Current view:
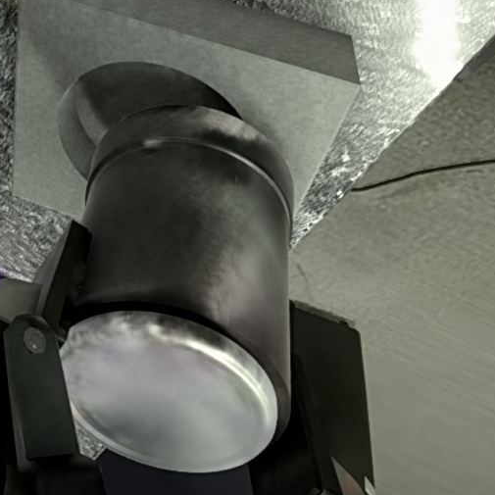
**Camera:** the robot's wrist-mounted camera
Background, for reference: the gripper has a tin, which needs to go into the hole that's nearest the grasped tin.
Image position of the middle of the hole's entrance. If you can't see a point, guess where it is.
[151, 146]
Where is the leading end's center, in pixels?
[189, 187]
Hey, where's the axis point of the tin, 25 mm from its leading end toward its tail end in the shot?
[180, 242]
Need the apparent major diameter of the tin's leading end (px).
205
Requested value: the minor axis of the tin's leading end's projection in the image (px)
154
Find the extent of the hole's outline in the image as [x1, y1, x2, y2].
[58, 62, 254, 218]
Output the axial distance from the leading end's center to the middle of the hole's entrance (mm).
10.0
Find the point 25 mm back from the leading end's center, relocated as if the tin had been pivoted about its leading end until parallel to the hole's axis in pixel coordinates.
[174, 246]
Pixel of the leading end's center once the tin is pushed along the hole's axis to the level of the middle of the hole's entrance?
[194, 168]
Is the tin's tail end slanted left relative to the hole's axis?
No
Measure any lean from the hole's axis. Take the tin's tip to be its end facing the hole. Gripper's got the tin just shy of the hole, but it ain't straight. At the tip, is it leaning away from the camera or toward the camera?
Away
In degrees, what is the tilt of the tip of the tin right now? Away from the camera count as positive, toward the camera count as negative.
+6°
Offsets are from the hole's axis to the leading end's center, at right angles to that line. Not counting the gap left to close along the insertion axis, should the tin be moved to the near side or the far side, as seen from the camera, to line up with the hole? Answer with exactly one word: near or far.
near
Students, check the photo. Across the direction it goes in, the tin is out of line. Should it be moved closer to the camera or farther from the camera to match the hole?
Closer
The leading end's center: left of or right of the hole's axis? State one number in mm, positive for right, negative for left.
18.4
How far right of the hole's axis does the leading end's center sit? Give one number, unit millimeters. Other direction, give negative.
18.4
